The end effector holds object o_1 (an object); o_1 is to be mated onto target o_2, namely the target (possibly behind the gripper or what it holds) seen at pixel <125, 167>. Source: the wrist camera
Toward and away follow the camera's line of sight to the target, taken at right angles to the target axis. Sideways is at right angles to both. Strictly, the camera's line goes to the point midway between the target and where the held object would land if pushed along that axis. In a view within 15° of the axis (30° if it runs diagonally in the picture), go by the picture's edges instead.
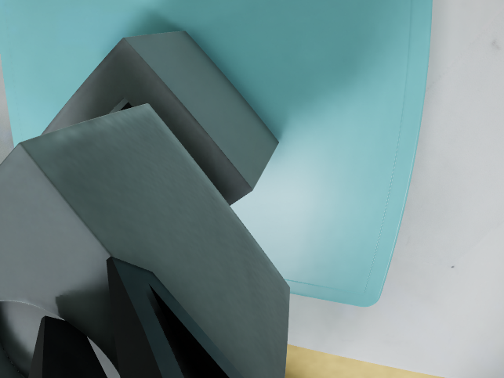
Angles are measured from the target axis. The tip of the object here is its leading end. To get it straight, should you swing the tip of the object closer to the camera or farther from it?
closer
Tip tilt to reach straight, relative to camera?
9° toward the camera.
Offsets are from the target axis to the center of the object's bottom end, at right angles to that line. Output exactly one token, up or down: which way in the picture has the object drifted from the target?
down
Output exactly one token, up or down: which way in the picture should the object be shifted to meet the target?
up
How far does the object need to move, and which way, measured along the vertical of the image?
33.9 mm toward the top
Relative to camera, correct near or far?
Far
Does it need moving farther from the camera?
Yes.
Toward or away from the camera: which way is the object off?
Toward the camera
